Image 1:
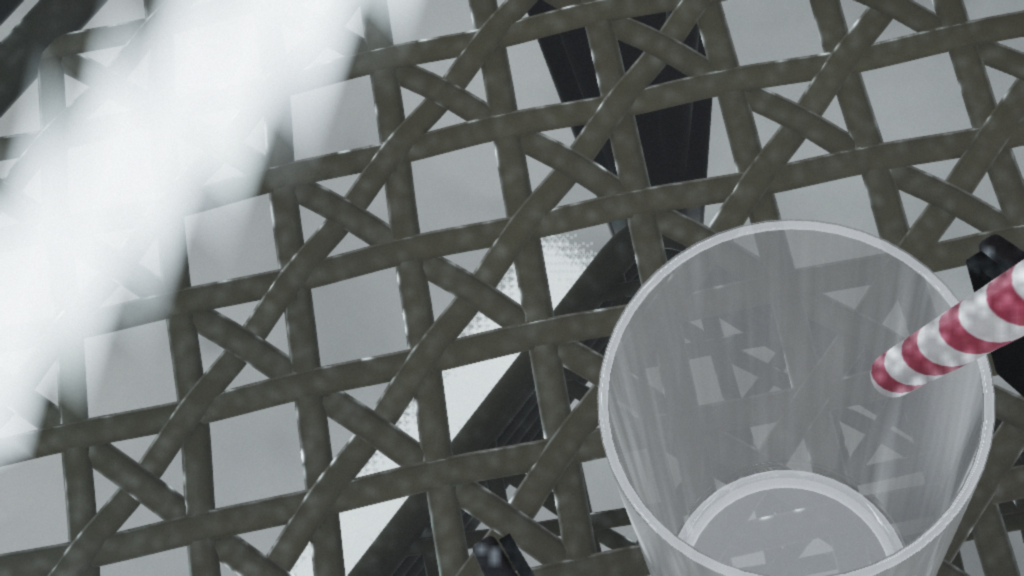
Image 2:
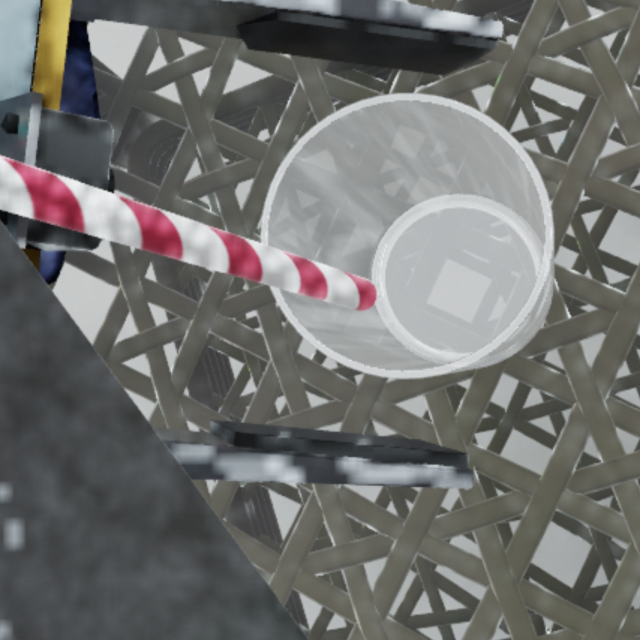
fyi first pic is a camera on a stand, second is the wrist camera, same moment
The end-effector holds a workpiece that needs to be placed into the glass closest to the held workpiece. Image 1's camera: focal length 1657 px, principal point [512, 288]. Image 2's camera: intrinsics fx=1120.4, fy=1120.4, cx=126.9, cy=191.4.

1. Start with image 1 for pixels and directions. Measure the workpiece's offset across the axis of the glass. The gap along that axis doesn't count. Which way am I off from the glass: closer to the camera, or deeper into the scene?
Deeper into the scene.
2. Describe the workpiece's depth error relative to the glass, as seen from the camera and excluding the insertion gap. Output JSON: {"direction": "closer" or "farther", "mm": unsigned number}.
{"direction": "farther", "mm": 3.6}
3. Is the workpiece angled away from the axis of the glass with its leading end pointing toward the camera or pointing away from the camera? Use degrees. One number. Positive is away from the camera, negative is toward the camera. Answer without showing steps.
14
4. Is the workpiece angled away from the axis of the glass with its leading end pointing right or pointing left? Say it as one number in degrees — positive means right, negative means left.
-8
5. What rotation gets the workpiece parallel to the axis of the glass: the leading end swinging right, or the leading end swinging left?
Right
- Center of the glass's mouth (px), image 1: [792, 394]
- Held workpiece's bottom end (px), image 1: [893, 374]
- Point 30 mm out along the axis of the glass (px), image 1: [794, 315]
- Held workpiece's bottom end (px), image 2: [361, 294]
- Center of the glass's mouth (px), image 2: [399, 232]
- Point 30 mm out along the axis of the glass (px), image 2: [374, 212]
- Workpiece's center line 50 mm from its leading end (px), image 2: [227, 253]
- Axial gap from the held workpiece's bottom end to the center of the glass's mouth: 3.0 mm
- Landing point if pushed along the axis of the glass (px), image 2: [364, 295]
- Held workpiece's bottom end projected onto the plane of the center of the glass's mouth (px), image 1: [891, 382]
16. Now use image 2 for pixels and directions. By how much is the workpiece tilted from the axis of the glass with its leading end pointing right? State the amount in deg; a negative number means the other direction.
15
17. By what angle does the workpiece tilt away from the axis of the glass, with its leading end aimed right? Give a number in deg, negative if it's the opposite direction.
15
